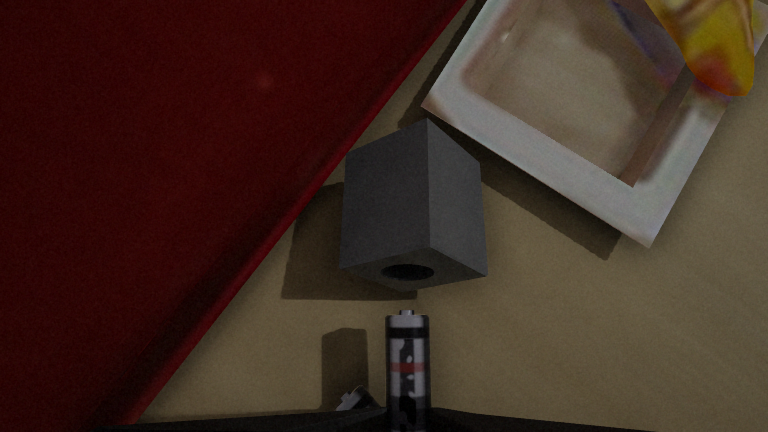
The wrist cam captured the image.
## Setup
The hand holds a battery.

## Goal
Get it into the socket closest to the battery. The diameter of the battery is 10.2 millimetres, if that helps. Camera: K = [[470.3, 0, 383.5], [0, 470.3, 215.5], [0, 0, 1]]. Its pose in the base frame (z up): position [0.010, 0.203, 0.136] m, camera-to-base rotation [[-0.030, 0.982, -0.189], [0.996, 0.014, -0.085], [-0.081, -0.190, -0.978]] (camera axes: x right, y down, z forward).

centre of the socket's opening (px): (407, 272)
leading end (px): (406, 310)
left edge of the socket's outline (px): (379, 272)
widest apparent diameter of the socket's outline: 54 px
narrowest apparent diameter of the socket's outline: 16 px
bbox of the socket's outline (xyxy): [380, 264, 434, 280]
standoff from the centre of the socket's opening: 7.9 mm
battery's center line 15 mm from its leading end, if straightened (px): (406, 378)
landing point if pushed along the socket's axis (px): (406, 277)
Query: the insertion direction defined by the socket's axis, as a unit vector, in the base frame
[-0.97, -0.03, -0.23]
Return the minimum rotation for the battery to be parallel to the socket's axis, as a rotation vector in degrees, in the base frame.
[1, -15, 0]
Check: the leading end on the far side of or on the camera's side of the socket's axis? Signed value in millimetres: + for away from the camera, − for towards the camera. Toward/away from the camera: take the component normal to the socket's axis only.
3.4
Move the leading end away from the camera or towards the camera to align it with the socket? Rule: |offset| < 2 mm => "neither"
towards
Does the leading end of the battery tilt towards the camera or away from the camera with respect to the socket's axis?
towards
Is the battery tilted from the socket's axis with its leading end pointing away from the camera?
no
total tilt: 15°
